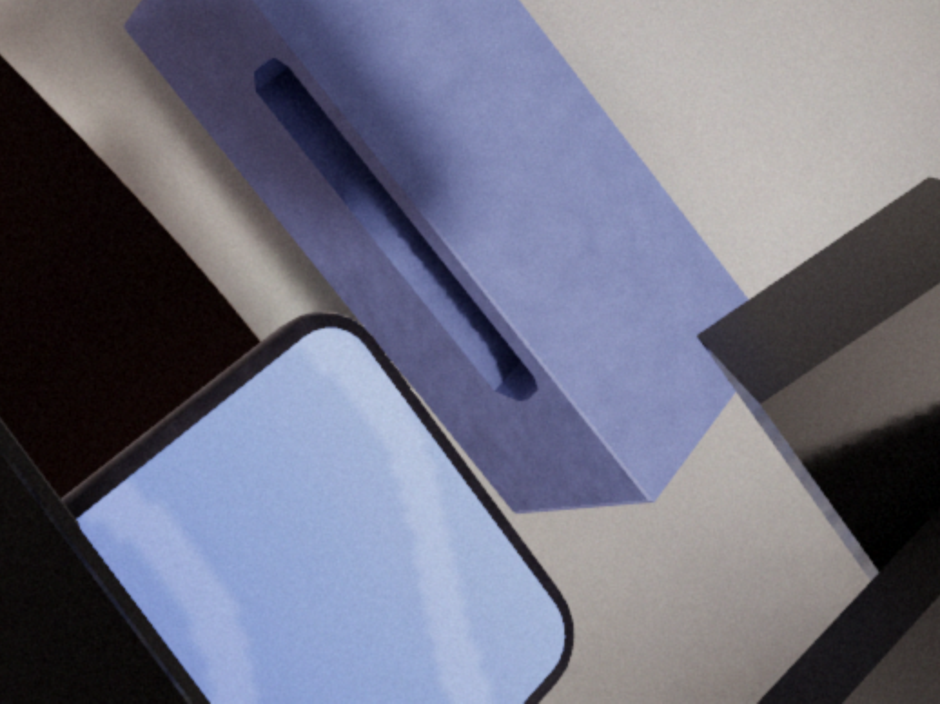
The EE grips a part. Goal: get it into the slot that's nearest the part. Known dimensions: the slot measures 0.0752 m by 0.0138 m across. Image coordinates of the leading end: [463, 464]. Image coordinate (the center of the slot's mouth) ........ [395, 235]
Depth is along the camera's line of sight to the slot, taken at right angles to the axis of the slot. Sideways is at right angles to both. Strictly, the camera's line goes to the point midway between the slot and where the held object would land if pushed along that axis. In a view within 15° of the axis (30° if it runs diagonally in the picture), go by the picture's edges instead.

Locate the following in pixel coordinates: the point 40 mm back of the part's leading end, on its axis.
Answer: [272, 642]
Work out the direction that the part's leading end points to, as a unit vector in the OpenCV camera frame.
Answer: [0.71, -0.53, 0.46]
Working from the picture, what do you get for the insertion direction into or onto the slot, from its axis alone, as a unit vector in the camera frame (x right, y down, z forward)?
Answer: [0.63, -0.56, 0.54]
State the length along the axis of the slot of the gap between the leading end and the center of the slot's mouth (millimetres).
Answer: 23 mm
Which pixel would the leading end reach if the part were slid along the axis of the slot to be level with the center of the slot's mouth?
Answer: [544, 372]
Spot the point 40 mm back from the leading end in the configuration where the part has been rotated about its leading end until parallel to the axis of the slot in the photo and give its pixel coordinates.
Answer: [292, 657]
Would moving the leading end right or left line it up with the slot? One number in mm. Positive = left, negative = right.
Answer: 35
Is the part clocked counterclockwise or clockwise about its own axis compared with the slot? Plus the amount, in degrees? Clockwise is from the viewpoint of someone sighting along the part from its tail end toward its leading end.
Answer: Counterclockwise, 1°
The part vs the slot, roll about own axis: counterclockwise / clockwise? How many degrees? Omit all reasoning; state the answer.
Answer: Counterclockwise, 1°
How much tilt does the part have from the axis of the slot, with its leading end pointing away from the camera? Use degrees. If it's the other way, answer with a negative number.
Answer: -4
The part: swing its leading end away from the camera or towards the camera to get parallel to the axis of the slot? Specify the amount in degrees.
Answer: Away, 4°
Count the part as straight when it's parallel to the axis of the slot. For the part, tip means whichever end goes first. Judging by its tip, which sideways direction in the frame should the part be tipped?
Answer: Left
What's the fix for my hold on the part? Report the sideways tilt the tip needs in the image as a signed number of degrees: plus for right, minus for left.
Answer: -5°
